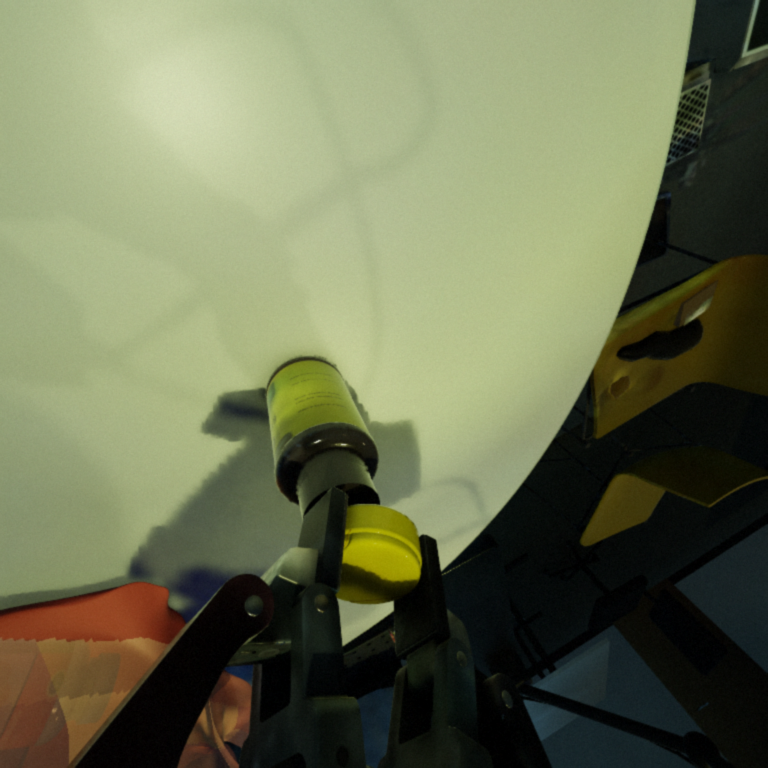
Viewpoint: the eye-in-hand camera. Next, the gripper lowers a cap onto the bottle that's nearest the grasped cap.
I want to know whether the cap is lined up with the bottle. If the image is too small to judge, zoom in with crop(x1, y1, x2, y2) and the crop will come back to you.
crop(250, 430, 420, 600)
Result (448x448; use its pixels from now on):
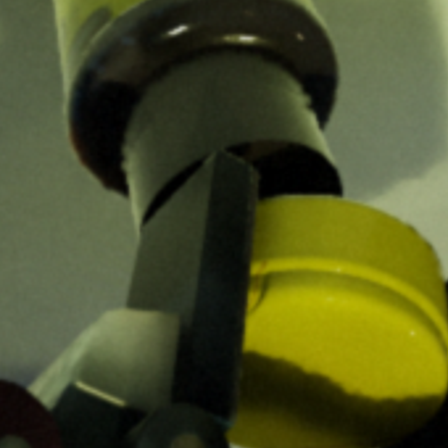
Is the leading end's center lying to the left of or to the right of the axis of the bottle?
Right
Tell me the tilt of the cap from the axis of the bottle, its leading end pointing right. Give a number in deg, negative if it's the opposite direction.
20
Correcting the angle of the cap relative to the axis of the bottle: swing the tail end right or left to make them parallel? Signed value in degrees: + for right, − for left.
20
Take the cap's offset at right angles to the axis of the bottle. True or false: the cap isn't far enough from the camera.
False
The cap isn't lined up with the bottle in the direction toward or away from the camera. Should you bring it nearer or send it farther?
Nearer
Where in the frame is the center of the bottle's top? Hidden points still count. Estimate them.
(244, 219)
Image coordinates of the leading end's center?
(312, 284)
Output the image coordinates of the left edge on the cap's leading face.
(185, 297)
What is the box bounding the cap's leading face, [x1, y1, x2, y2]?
[182, 194, 444, 363]
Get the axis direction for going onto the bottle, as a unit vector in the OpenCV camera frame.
[-0.33, -0.48, 0.81]
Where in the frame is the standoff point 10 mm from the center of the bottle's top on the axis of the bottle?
(260, 271)
